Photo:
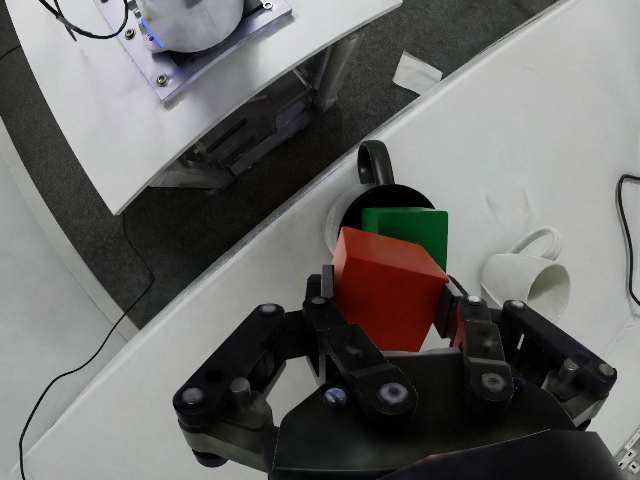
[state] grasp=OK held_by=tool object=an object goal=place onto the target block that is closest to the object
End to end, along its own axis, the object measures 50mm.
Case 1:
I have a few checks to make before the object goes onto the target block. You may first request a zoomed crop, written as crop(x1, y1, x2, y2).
crop(240, 150, 570, 480)
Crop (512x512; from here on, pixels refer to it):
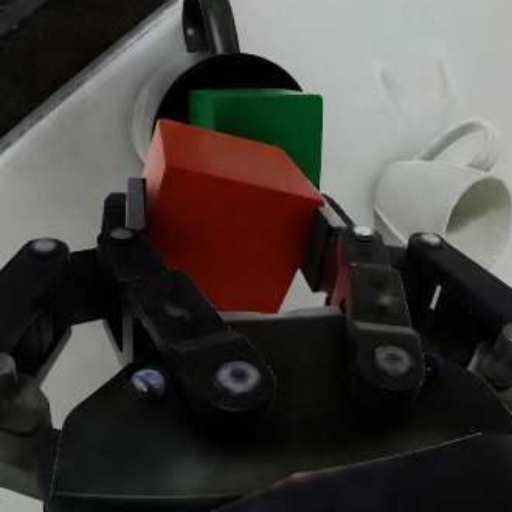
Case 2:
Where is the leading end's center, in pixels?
[203, 190]
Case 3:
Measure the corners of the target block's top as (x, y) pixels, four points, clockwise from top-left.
[214, 96], [324, 94], [320, 206], [214, 215]
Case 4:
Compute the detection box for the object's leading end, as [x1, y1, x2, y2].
[126, 116, 282, 255]
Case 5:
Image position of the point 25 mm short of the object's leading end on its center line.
[212, 220]
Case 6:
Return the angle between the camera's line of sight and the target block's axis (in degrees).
24.9
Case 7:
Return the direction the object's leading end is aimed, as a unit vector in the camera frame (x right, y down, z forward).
[0.02, -0.31, 0.95]
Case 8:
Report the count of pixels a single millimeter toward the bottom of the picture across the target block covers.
2.4
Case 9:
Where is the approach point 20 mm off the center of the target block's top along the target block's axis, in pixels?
[290, 164]
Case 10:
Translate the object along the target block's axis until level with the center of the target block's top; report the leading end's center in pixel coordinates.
[197, 184]
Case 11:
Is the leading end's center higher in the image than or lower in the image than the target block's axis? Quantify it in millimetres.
11 mm lower
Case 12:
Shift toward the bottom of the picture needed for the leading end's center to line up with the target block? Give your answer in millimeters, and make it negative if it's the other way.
-11
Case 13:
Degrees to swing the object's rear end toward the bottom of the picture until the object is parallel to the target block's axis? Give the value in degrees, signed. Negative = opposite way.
-8.9
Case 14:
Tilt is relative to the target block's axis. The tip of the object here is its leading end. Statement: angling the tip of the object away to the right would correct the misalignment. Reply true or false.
false
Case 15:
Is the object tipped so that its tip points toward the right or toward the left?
Its tip points toward the right.
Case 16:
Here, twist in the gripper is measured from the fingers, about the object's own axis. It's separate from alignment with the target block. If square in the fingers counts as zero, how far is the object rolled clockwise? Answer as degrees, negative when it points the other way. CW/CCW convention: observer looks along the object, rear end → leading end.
+13.3
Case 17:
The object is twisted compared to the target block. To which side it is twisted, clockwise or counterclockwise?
Clockwise
